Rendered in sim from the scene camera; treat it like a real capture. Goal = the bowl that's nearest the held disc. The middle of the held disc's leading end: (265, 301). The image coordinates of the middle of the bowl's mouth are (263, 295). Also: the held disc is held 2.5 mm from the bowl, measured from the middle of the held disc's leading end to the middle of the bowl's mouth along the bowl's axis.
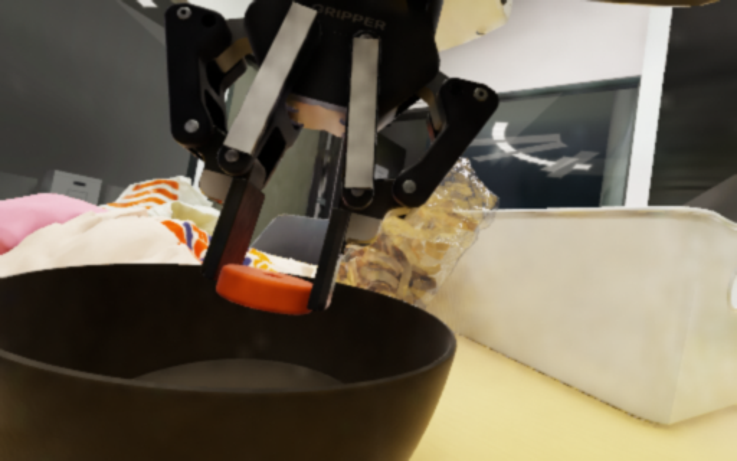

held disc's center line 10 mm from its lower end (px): (273, 275)
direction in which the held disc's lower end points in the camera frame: [-0.26, 0.96, -0.11]
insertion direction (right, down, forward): [-0.16, 0.99, -0.04]
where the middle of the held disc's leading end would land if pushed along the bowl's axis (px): (264, 307)
